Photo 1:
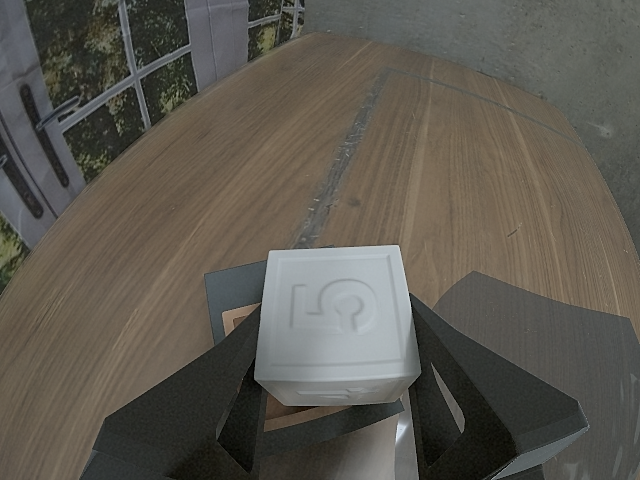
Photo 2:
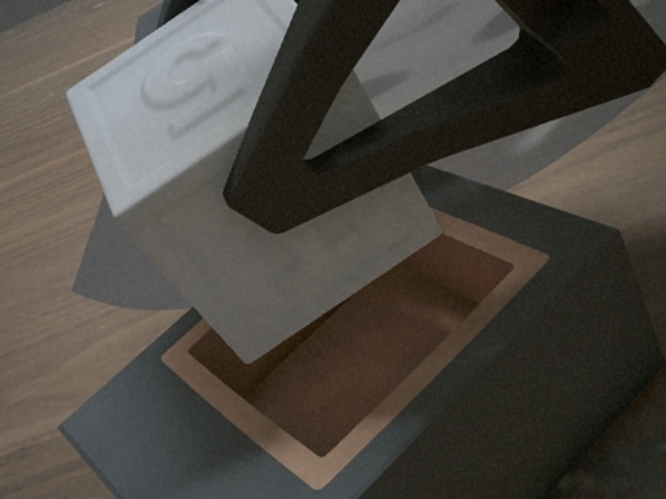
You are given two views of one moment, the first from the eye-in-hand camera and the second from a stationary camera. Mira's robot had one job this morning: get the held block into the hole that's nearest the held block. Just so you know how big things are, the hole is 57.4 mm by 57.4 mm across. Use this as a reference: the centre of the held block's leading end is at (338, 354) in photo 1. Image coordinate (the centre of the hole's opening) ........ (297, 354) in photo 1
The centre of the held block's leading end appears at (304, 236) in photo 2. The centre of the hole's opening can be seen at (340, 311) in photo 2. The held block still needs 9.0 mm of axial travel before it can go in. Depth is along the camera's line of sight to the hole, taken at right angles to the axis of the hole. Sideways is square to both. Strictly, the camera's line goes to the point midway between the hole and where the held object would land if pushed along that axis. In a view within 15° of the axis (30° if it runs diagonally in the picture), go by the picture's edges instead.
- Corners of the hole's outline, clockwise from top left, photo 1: (231, 318), (332, 293), (369, 389), (257, 423)
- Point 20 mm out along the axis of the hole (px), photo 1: (297, 343)
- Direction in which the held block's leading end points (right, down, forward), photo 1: [0.07, 0.65, 0.75]
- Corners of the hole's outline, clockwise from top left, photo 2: (184, 351), (355, 197), (518, 265), (321, 461)
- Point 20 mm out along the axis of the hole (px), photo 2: (301, 247)
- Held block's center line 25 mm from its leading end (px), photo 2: (254, 164)
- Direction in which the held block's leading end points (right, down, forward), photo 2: [0.42, 0.61, 0.68]
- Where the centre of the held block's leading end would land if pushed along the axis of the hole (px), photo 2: (321, 263)
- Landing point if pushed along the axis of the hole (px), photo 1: (336, 359)
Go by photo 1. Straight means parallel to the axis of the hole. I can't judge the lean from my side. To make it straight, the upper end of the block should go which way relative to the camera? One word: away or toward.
toward
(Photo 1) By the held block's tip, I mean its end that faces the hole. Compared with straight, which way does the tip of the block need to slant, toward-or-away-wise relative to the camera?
Away from the camera
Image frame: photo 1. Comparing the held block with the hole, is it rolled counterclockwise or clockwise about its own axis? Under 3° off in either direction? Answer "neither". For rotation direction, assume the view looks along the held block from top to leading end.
Clockwise
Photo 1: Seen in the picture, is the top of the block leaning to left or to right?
left
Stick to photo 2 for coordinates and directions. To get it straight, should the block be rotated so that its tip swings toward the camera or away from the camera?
Toward the camera
